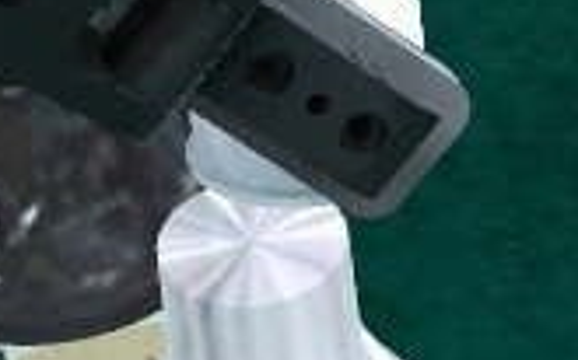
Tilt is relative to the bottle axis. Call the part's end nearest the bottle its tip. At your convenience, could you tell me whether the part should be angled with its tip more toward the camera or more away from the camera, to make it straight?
Away
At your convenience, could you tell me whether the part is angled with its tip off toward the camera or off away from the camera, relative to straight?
Toward
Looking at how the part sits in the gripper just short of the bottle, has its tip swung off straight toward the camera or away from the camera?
Its tip has swung 12° toward the camera.
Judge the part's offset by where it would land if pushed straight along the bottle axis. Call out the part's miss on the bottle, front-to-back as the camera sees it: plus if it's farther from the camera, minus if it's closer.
+8.9 mm
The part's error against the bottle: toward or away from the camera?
Away
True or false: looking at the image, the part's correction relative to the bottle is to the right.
False
